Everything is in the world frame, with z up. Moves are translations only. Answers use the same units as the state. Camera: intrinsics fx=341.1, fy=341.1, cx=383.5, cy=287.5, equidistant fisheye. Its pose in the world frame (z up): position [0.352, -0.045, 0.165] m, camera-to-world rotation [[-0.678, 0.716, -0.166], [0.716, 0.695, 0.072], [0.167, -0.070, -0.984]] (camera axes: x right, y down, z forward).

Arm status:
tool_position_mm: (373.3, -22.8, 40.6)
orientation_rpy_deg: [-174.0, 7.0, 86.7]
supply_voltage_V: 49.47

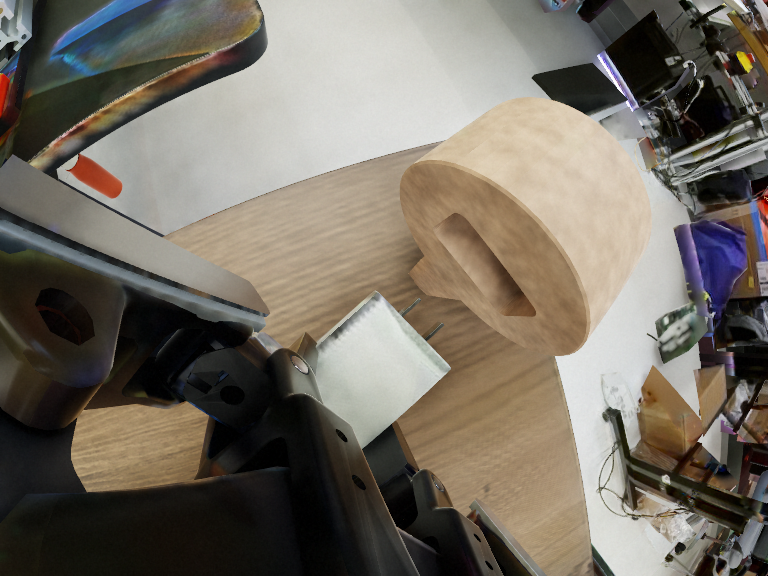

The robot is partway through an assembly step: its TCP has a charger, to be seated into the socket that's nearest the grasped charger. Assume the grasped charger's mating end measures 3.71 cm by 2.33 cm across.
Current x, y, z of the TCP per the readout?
(373.3, -22.8, 40.6)
